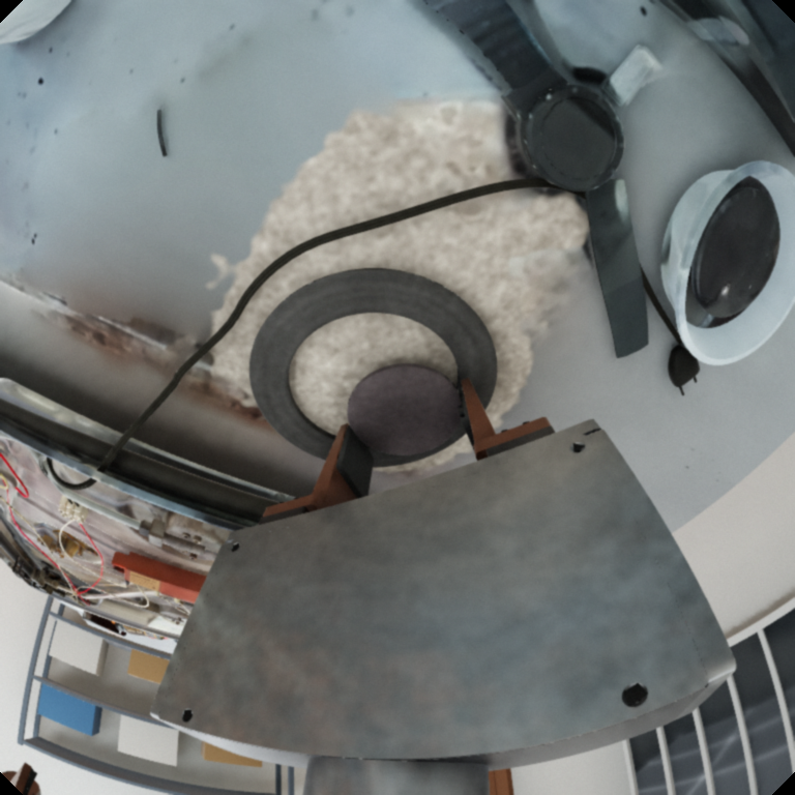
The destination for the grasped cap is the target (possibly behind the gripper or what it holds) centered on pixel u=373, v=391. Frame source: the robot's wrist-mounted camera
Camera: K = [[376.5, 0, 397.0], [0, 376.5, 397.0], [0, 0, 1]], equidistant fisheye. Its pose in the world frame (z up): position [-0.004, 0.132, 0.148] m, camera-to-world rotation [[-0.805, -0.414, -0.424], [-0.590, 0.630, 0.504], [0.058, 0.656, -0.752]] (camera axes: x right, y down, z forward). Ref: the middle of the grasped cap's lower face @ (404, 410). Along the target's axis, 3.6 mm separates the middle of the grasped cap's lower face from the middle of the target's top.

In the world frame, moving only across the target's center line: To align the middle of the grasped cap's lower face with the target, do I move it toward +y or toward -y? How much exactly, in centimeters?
0.07 cm +y

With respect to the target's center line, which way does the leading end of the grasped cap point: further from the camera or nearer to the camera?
Further

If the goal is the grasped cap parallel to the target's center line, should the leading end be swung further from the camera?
No

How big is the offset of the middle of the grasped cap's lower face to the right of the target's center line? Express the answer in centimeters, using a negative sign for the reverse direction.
+1.50

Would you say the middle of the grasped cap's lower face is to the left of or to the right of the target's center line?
Right

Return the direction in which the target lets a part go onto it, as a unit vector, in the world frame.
[0.00, 0.00, -1.00]

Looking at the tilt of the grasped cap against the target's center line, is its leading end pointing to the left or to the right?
Right

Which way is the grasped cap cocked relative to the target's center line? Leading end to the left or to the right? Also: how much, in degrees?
2° right

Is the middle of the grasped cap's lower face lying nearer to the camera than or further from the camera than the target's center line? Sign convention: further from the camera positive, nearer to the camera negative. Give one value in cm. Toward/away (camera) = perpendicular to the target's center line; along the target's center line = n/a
+1.09

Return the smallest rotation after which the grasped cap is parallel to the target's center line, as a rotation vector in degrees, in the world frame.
[-2, -3, 0]
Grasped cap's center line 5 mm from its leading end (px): (405, 416)
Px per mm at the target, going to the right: 2.0
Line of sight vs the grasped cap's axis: 40°
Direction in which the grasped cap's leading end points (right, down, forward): [-0.03, -0.61, 0.79]
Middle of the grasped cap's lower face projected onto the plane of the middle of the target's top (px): (404, 405)
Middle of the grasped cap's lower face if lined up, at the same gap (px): (373, 395)
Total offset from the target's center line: 1.86 cm
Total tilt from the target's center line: 4°
